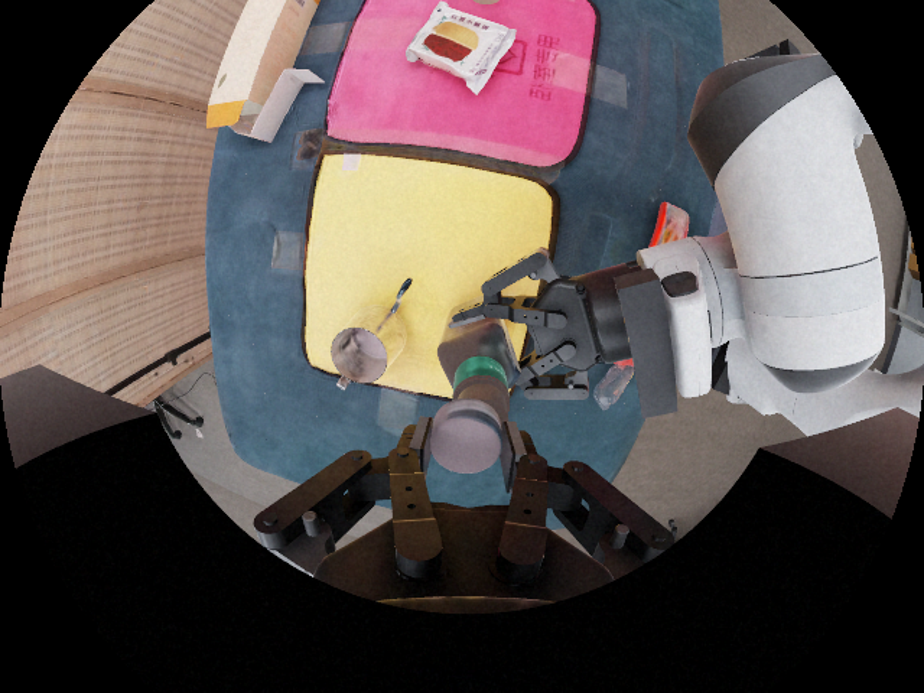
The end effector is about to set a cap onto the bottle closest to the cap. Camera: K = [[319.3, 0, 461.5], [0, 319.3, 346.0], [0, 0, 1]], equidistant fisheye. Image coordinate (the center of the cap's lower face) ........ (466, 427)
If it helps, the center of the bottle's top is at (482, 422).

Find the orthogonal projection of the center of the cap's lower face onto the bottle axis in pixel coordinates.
(482, 425)
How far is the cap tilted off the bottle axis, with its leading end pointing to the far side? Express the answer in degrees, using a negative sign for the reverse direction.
1
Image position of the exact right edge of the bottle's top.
(509, 422)
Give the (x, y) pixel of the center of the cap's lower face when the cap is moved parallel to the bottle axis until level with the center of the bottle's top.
(466, 423)
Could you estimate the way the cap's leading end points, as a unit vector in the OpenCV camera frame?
[0.03, -0.34, 0.94]
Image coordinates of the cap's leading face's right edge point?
(500, 427)
